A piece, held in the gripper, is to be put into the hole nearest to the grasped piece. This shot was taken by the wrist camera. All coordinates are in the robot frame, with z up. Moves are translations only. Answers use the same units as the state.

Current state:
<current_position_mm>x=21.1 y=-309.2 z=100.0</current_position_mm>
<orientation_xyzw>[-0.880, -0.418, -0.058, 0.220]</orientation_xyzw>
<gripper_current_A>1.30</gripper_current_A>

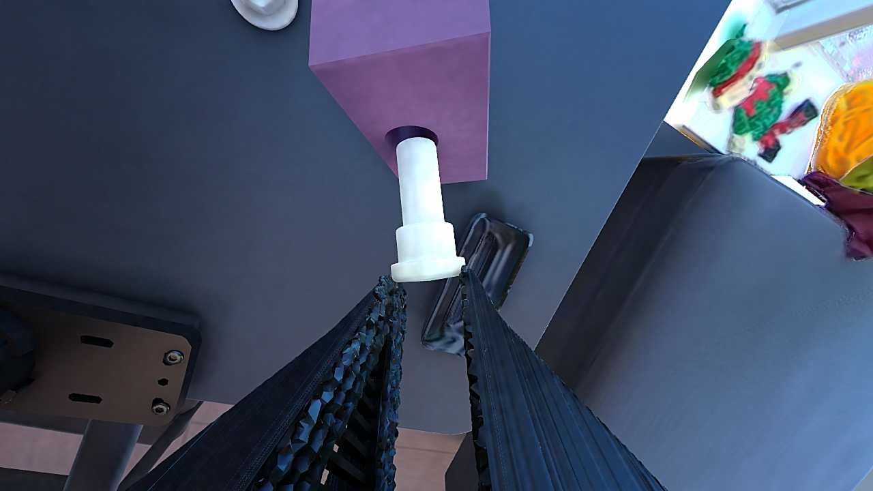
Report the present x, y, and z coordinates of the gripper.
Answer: x=21.1 y=-309.2 z=100.0

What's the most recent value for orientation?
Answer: [-0.880, -0.418, -0.058, 0.220]
